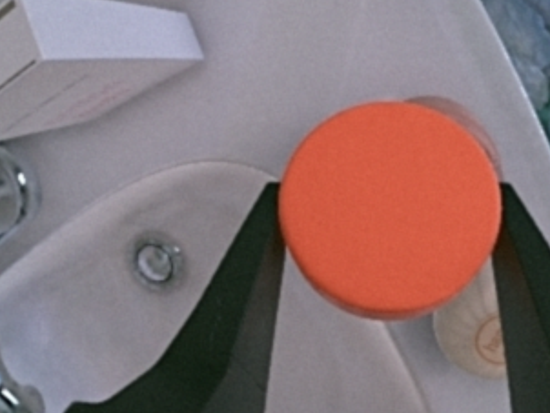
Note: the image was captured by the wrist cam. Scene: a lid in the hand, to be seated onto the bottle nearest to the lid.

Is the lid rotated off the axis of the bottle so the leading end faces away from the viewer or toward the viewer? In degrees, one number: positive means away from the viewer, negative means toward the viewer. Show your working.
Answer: Leading end at (388, 219)
10 mm back along its center line: (389, 208)
If it were straight, that would be at (386, 233)
The difference has a component of 22.3 px toward the viewer
At about 3.64 px/mm, that's 22.3 / 3.64 = 6.1 mm
Its tail end leans asin(6.1 / 10) = 38° that way, so its leading end points away from the viewer
Answer: 38
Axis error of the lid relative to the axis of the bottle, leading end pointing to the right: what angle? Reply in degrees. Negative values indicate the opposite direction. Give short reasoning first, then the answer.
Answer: Leading end at (388, 219)
10 mm back along its center line: (389, 208)
If it were straight, that would be at (386, 233)
The difference has a component of 2.1 px to the right
At about 3.9 px/mm, that's 2.1 / 3.9 = 0.5 mm
Its tail end leans asin(0.5 / 10) = 3° that way, so its leading end points to the left
Answer: -3
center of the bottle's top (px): (431, 194)
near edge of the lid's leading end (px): (389, 128)
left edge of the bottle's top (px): (356, 191)
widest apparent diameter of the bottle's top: 148 px
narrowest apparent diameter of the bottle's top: 139 px
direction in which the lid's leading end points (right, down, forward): [0.00, 0.27, 0.96]
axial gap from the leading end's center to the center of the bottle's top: 28.0 mm
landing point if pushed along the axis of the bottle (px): (393, 189)
